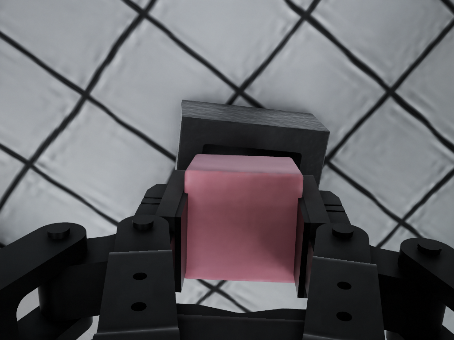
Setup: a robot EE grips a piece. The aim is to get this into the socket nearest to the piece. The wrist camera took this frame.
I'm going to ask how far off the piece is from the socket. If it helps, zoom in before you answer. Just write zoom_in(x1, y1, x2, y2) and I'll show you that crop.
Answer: zoom_in(130, 50, 360, 280)
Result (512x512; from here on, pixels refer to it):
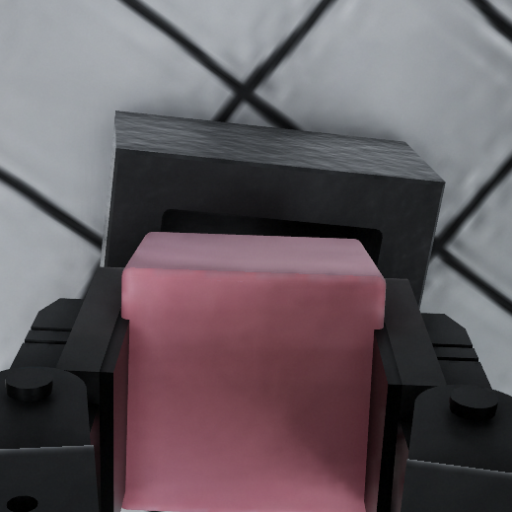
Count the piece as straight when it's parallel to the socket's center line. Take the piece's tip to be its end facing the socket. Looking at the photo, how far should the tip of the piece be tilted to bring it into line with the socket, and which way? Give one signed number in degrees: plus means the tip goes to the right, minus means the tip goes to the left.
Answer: -3°
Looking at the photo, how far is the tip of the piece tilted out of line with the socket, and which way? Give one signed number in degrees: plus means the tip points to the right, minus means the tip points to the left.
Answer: 3°
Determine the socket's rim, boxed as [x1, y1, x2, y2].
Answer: [139, 208, 383, 421]
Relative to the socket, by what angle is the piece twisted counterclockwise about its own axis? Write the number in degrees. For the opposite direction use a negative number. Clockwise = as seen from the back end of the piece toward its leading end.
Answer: 5
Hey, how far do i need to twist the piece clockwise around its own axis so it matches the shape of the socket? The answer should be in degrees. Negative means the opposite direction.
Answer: 5
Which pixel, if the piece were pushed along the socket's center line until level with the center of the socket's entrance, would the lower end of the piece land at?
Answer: (241, 308)
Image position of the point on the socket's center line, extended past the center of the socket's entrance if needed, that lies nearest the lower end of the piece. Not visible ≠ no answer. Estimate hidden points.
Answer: (268, 348)
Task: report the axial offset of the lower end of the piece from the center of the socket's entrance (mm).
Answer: 11.6 mm
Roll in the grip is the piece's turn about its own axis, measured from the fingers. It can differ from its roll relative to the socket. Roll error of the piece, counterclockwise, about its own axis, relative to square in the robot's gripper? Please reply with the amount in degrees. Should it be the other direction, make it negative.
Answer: 0
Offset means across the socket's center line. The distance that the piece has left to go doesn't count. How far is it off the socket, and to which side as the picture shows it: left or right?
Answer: 2.3 mm to the left
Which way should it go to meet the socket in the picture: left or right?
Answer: Right
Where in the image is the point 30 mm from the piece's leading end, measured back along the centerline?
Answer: (249, 390)
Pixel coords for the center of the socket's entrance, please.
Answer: (259, 319)
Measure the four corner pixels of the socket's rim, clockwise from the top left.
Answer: (163, 208), (383, 229), (347, 421), (139, 406)
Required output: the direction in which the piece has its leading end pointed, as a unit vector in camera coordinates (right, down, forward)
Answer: [0.03, -0.17, 0.98]
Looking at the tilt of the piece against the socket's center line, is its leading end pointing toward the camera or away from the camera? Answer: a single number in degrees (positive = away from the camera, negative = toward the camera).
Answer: 12
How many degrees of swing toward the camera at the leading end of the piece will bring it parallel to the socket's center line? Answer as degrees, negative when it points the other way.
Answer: 12
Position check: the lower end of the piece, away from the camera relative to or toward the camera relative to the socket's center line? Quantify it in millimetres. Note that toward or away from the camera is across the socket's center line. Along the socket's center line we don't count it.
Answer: toward, 2.9 mm
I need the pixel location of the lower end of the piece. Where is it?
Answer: (249, 336)
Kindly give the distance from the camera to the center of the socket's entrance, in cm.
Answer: 18.6 cm
